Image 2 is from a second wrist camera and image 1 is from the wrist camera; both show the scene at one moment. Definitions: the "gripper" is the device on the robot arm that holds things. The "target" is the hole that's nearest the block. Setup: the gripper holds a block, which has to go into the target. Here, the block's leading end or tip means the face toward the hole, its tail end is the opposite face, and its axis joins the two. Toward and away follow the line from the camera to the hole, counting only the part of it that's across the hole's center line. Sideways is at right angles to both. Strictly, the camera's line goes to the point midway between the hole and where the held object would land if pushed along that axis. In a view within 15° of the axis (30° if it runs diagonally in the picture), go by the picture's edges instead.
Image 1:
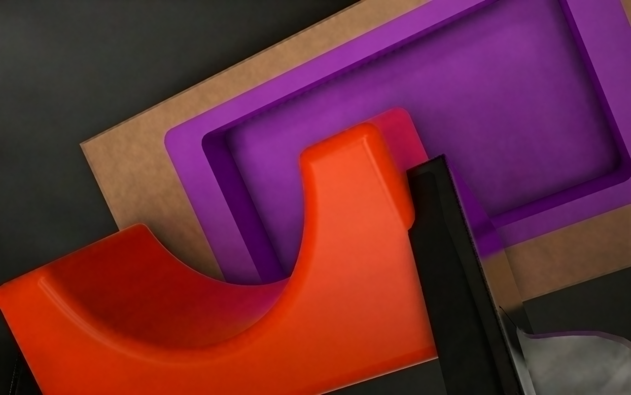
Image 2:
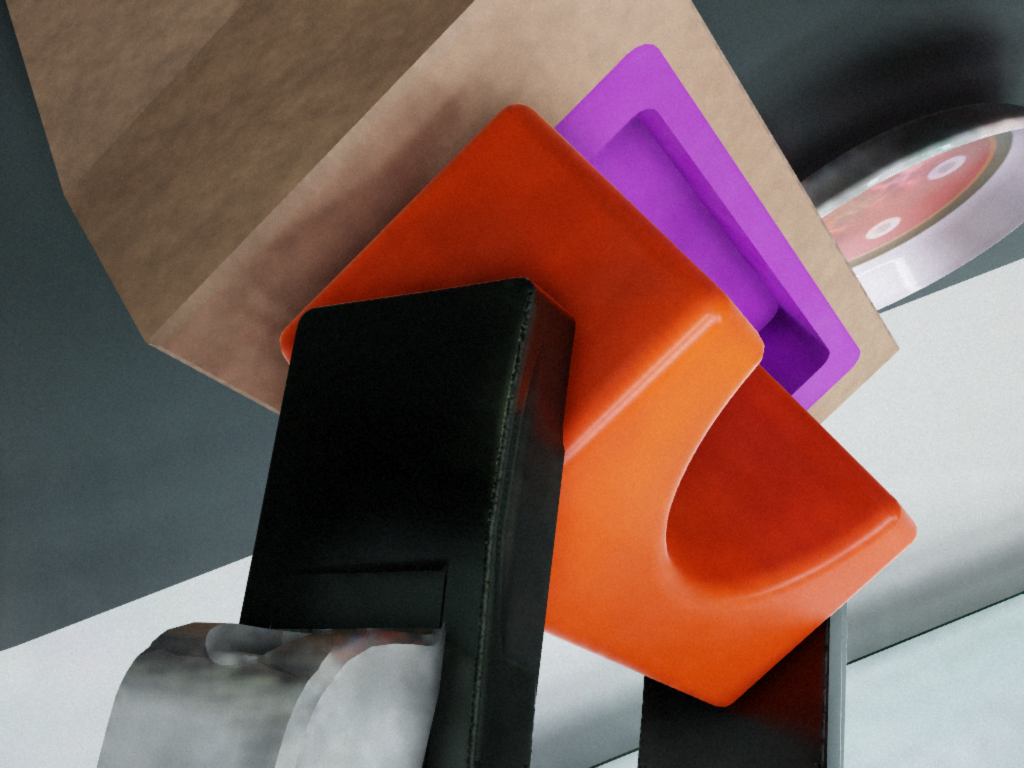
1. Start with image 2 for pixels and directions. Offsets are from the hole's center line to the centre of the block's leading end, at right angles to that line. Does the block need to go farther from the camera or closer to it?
Farther from the camera, by 24.3 mm.

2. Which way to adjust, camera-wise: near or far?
Far.

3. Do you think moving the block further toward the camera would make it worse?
Yes

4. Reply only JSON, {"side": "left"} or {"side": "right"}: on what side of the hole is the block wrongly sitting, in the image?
{"side": "left"}
